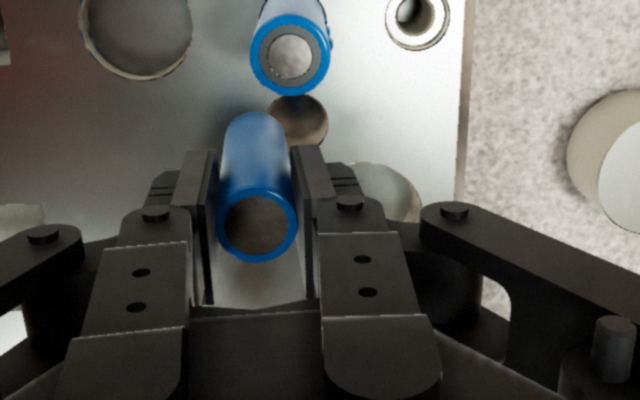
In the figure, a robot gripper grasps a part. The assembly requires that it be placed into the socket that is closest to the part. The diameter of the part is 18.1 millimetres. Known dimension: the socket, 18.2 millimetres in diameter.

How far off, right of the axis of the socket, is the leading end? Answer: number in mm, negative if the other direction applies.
-12
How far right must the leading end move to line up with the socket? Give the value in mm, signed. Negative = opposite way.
12
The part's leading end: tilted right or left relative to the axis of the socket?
Left
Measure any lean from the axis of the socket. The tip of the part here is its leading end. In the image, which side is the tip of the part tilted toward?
Left
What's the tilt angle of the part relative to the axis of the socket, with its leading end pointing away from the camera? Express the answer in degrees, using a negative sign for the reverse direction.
1.3
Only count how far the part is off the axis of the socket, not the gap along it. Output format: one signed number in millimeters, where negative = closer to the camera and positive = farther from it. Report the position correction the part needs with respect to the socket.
-6
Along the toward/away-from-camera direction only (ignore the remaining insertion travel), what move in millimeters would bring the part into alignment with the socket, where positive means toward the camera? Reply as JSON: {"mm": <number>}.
{"mm": 6}
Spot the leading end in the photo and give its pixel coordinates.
(255, 140)
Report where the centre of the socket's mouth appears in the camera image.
(296, 123)
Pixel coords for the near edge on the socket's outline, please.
(299, 93)
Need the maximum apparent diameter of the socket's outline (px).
62 px
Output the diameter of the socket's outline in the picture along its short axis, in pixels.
58 px
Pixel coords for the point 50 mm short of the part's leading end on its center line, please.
(255, 202)
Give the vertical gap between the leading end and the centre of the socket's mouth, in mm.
2 mm
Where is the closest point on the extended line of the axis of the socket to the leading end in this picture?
(296, 125)
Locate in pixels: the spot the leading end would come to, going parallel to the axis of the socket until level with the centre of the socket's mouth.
(255, 138)
